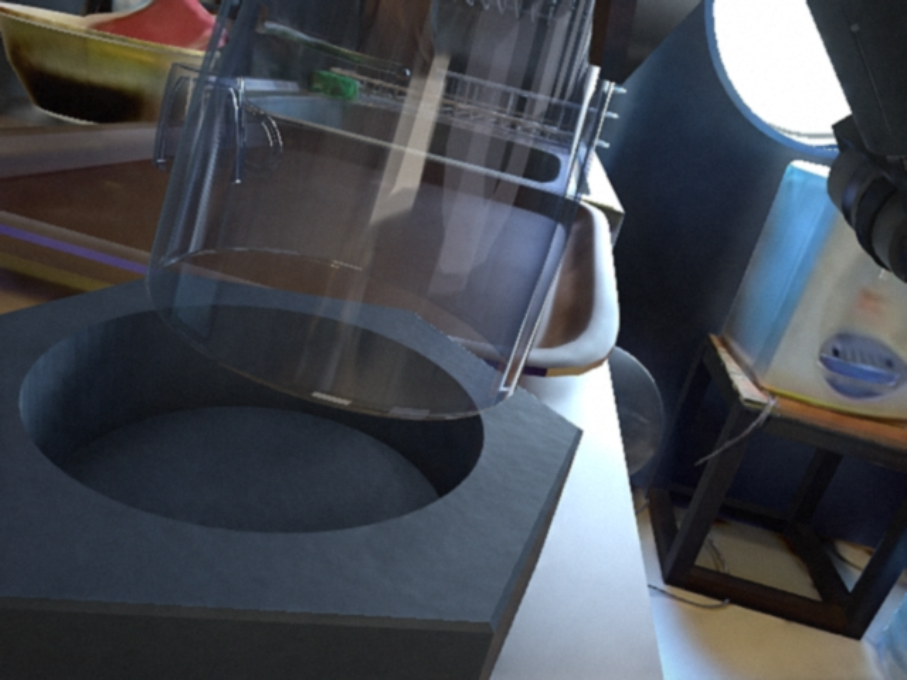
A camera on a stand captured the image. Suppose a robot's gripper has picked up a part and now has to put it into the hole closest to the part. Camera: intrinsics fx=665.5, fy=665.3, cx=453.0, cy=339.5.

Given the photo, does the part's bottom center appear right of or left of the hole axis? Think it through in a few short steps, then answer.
Bottom at (343, 322), hole at (275, 389)
Gap along the axis ≈ 7.9 mm
Pushed straight in, it lands at (337, 355)
Its miss has a component of 55.4 px right
Scale that way ≈ 5.06 px/mm
Offset = 55.4 / 5.06 = 10.9 mm
So: Right

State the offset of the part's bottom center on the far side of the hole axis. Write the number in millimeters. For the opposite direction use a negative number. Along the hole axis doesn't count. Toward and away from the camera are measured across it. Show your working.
Bottom at (343, 322), hole at (275, 389)
Gap along the axis ≈ 7.9 mm
Pushed straight in, it lands at (337, 355)
Its miss has a component of 41.7 px away from the camera
Scale that way ≈ 2.23 px/mm
Offset = 41.7 / 2.23 = 18.7 mm
So: +18.7

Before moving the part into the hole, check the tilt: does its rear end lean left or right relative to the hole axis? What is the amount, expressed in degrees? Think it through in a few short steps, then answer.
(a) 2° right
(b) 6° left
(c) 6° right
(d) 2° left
Bottom at (343, 322)
50 mm back along its center line: (415, 83)
If it were straight, that would be at (387, 74)
The difference has a component of 29.4 px right
At about 5.45 px/mm, that's 29.4 / 5.45 = 5.4 mm
Its rear end leans asin(5.4 / 50) = 6° that way, so its bottom points left
So: c

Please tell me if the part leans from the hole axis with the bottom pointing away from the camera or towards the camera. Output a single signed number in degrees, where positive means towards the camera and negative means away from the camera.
+1
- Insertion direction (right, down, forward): [-0.22, 0.90, 0.37]
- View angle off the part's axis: 69°
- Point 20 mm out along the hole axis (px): (289, 289)
